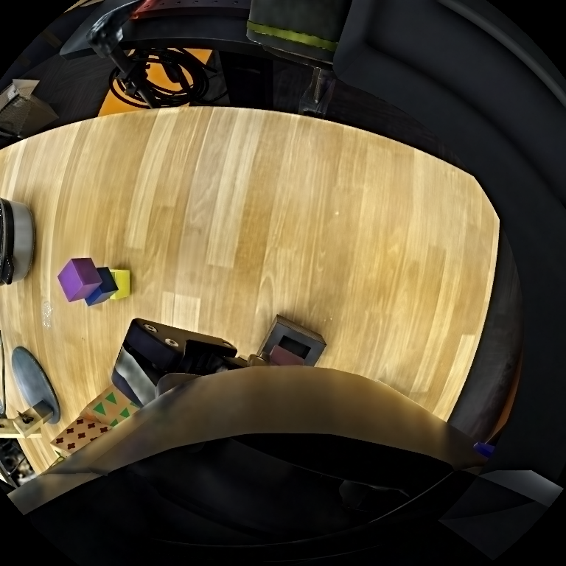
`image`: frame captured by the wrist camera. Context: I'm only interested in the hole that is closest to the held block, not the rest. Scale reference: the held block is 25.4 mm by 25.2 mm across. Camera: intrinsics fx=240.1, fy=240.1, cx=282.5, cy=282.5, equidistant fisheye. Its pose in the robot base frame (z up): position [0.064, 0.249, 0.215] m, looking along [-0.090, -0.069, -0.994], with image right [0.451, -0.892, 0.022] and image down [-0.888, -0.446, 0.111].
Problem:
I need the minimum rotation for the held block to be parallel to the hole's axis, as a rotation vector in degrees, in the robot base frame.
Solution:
[6, 8, 0]
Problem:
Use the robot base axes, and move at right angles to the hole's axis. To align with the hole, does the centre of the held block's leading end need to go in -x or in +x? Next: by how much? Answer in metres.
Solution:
+x, 0.005 m
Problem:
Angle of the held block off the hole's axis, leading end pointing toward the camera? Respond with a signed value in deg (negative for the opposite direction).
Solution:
+4
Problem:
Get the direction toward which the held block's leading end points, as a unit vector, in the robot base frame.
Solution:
[0.15, -0.11, -0.98]
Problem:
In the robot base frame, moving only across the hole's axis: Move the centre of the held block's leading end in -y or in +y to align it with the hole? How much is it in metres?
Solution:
-y, 0.005 m
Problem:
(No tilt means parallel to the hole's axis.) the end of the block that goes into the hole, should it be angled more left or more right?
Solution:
left
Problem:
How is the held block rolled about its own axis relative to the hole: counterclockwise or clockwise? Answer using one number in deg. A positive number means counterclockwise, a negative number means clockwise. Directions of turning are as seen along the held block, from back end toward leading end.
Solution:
-1
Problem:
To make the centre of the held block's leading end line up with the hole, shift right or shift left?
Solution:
Right
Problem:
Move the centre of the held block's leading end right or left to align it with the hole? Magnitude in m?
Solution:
Right, 0.007 m
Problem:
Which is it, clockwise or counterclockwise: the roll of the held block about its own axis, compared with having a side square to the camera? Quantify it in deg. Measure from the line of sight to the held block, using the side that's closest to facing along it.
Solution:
Clockwise, 14°
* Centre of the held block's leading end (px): (282, 363)
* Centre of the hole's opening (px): (290, 354)
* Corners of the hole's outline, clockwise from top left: (283, 335), (311, 347), (296, 372), (269, 360)
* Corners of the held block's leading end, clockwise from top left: (275, 343), (304, 359), (288, 381), (261, 367)
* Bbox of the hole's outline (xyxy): [269, 335, 311, 372]
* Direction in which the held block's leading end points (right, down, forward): [0.14, -0.19, 0.97]
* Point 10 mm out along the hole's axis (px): (291, 359)
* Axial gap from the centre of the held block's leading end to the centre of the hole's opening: 0.012 m
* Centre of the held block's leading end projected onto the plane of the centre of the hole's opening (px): (282, 357)
